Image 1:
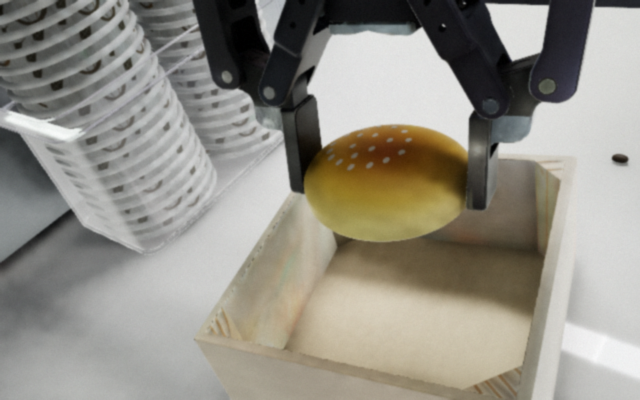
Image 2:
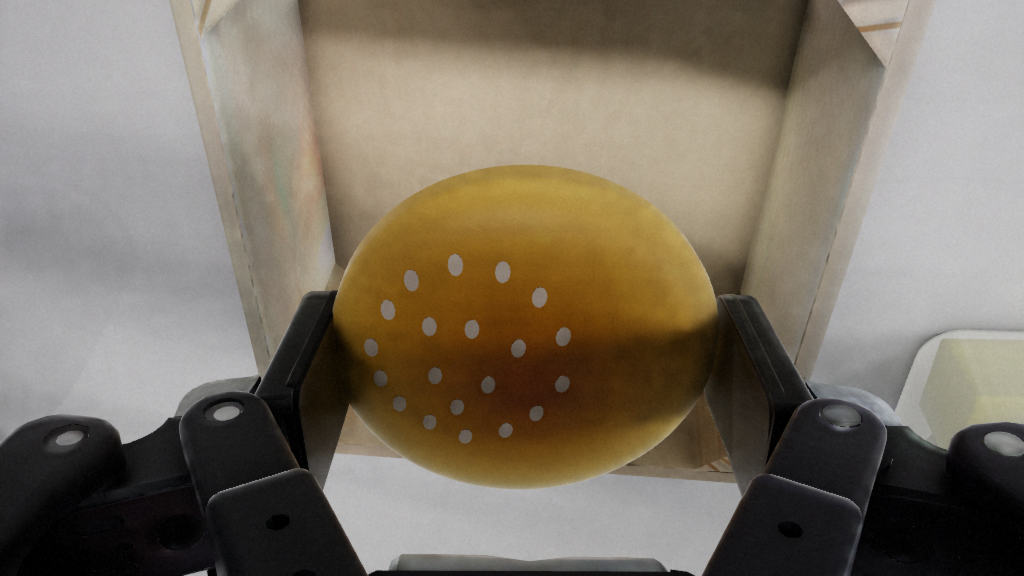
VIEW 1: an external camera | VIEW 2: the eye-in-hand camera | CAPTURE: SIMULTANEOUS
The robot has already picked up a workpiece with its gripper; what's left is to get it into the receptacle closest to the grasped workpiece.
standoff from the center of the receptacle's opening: 26 mm
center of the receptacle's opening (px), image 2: (527, 267)
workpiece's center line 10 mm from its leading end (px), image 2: (524, 361)
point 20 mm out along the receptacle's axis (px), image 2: (520, 329)
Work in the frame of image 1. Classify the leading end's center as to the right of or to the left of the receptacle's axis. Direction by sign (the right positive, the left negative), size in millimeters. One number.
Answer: +4
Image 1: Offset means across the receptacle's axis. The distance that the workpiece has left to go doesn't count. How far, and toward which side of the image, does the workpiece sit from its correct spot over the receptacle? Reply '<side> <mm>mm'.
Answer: right 4mm
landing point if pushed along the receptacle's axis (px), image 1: (400, 233)
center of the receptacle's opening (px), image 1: (393, 243)
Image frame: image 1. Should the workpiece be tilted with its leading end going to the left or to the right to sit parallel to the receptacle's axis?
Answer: right
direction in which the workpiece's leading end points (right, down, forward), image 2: [0.00, -0.57, 0.82]
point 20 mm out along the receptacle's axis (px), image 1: (385, 208)
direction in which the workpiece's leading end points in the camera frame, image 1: [0.15, 0.79, 0.60]
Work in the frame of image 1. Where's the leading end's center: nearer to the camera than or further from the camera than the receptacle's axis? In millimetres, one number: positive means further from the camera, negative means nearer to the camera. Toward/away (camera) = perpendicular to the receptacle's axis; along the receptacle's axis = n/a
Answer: +5
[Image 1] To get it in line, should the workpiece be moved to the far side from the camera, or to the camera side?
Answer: To the camera side, 5 mm.
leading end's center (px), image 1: (389, 188)
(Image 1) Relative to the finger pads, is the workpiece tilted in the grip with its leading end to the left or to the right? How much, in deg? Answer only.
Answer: 0°
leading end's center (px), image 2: (523, 326)
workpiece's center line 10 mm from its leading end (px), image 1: (387, 168)
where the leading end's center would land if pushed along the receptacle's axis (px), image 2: (532, 244)
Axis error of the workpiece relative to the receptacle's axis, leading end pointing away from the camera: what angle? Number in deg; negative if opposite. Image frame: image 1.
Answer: -2
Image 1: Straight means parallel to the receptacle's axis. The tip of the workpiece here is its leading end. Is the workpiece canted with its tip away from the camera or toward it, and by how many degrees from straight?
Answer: Tip toward the camera, 2°
